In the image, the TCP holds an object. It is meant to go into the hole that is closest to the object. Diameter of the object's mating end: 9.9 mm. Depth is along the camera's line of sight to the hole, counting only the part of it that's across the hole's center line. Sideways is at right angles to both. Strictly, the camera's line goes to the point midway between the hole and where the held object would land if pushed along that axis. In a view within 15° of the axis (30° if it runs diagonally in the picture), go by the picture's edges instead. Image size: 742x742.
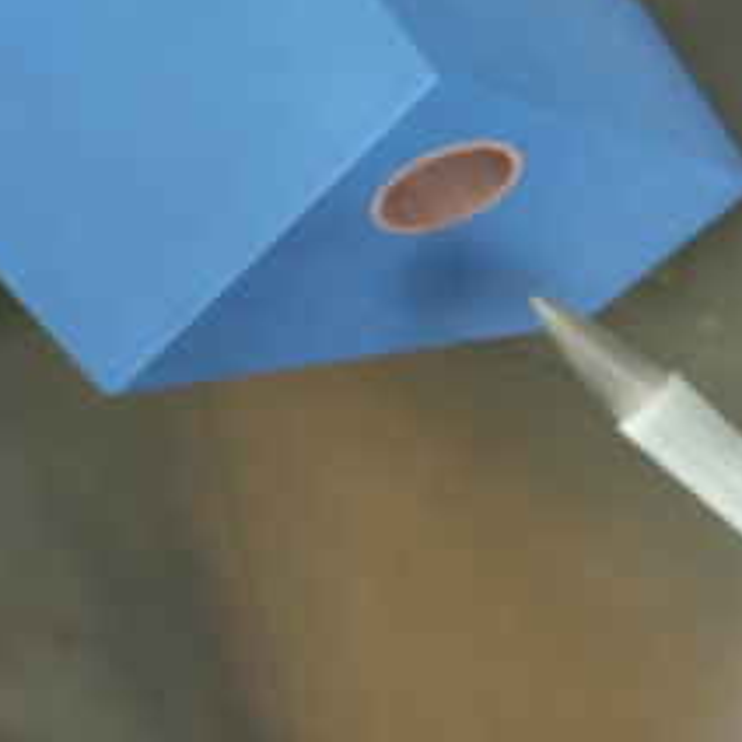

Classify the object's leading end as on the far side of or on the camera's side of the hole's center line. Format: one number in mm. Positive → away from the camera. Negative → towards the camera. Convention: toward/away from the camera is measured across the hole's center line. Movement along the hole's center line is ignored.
-2.0
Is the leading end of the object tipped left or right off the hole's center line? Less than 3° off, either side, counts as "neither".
left
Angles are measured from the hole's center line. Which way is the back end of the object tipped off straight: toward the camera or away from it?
The back end is tipped away from the camera.
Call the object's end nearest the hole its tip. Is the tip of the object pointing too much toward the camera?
Yes
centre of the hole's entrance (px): [450, 189]
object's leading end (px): [532, 297]
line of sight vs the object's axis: 87°
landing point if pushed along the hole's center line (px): [445, 182]
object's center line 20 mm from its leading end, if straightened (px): [639, 437]
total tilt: 18°
